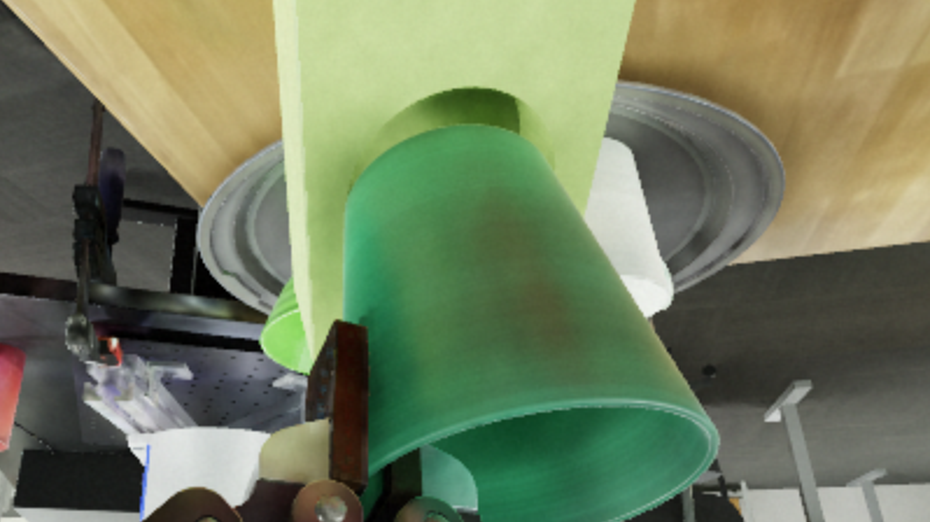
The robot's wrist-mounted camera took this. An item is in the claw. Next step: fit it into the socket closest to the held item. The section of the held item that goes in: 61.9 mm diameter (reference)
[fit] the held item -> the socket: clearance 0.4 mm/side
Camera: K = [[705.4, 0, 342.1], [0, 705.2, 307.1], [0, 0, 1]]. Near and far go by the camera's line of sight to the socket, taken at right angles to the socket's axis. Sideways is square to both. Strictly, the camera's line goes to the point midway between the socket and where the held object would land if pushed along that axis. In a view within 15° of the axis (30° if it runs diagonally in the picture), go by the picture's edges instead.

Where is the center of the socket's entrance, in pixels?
[452, 192]
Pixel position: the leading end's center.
[446, 203]
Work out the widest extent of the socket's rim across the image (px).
221 px
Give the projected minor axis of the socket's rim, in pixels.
176 px
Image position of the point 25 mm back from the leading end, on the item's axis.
[465, 273]
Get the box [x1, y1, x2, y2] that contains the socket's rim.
[347, 87, 554, 278]
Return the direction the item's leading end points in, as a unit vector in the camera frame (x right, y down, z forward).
[-0.11, -0.80, 0.59]
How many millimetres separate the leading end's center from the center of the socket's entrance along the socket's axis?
12.6 mm
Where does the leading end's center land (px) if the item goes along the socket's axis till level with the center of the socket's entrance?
[432, 180]
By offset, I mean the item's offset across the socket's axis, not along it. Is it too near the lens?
Yes
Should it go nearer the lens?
No
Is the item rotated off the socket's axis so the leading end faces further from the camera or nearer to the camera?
Nearer
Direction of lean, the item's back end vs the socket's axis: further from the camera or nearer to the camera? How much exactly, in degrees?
Further, 10 deg
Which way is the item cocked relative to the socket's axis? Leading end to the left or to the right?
Right
